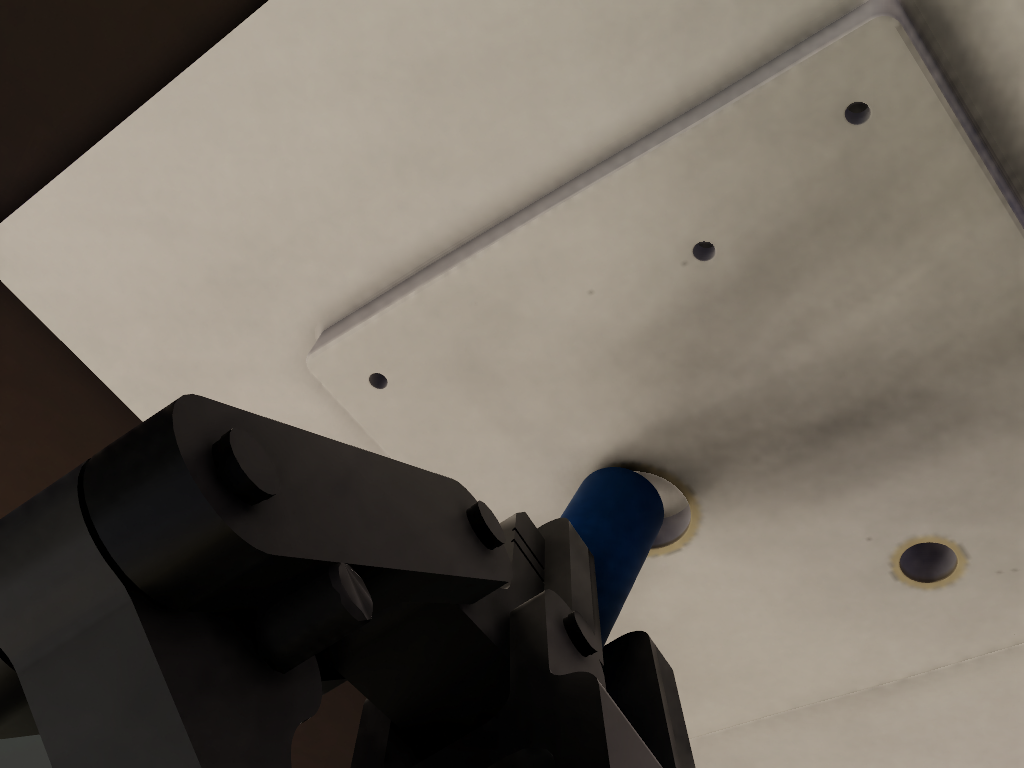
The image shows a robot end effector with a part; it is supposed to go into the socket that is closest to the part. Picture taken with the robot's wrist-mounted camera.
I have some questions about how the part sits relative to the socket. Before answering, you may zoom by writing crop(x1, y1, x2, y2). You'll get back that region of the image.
crop(510, 370, 780, 640)
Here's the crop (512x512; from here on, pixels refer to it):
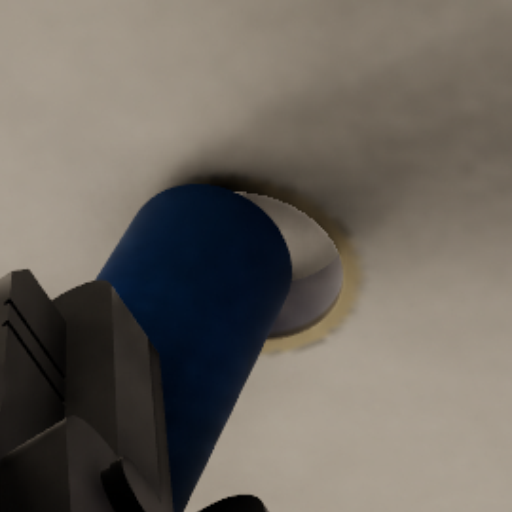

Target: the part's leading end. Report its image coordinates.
(210, 257)

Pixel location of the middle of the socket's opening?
(244, 268)

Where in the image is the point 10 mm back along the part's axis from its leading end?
(178, 315)

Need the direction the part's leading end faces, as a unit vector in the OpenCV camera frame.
[0.35, -0.42, 0.84]

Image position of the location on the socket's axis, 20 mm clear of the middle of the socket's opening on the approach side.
(212, 422)

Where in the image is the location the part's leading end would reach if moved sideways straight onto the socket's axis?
(240, 288)

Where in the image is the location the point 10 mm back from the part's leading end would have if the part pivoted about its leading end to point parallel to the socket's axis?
(193, 332)

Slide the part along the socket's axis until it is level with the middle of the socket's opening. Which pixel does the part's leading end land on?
(214, 237)

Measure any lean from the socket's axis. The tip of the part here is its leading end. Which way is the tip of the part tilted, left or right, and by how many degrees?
Right, 9 degrees

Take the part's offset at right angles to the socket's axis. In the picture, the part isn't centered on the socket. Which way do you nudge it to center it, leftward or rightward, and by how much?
Rightward, 3 mm

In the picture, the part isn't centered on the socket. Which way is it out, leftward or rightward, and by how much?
Leftward, 3 mm

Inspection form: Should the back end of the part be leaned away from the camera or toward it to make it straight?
The back end should be leaned 8° away from the camera.

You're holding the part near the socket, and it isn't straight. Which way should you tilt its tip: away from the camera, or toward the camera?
toward

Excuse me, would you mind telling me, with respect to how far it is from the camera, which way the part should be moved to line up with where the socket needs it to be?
Farther from the camera

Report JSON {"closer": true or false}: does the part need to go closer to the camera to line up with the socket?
{"closer": false}

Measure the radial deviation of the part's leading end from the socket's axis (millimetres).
4
